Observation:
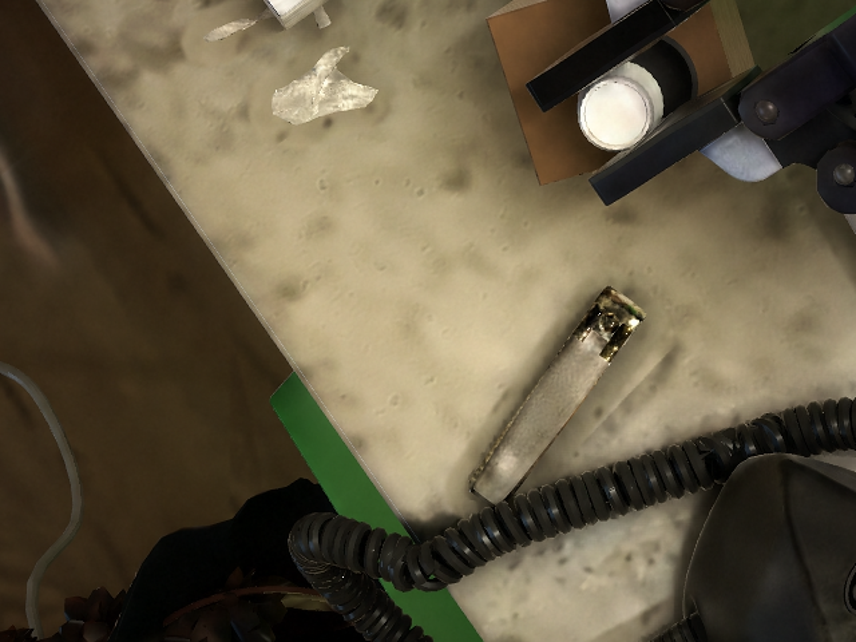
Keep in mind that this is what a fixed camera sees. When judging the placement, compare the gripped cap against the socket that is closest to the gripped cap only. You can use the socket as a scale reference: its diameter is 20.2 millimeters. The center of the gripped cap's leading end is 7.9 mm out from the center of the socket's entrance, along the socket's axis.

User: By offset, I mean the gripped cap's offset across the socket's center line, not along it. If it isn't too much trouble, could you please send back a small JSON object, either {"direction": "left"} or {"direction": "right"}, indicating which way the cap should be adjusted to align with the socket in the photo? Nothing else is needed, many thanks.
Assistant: {"direction": "right"}
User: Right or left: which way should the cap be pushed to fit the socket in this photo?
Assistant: It should be pushed to the right.
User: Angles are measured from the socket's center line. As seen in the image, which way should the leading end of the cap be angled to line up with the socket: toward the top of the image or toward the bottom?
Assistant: top
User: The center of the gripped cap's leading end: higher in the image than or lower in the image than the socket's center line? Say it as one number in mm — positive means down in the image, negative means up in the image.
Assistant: 3.1
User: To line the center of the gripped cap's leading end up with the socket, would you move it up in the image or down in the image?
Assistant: up
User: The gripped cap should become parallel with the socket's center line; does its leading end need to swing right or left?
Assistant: right
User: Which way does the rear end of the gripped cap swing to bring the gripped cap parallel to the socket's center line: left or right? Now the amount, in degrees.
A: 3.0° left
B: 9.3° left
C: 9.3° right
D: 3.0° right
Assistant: B
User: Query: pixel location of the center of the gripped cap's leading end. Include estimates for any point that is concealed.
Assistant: (620, 104)
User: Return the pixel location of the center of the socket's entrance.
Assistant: (646, 83)
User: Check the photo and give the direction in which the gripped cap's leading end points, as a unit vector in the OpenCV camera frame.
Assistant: [0.13, -0.18, 0.98]
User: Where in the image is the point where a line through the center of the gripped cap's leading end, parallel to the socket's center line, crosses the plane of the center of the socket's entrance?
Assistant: (628, 96)
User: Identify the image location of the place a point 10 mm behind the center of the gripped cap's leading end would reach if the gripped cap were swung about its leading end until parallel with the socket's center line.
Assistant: (609, 114)
